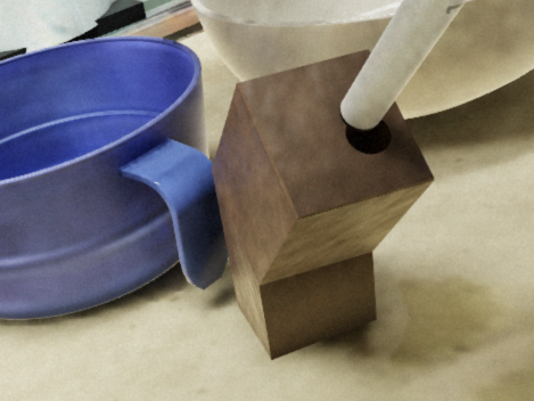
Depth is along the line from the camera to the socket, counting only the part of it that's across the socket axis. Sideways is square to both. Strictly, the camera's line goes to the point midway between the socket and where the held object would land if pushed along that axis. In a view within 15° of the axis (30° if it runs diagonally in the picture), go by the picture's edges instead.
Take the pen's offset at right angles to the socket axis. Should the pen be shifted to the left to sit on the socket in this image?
No
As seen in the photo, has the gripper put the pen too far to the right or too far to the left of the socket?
It has put it too far to the left.
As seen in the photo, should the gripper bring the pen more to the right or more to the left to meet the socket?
It should bring it more to the right.
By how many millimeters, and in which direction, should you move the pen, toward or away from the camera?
1.3 mm toward the camera
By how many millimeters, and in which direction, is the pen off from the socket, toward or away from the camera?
1.3 mm away from the camera
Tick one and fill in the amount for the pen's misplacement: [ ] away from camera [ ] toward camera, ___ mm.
Away from camera, 1.3 mm
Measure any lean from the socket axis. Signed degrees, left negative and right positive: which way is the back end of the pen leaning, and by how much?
+2°
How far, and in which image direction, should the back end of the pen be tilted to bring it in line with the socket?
2° to the left
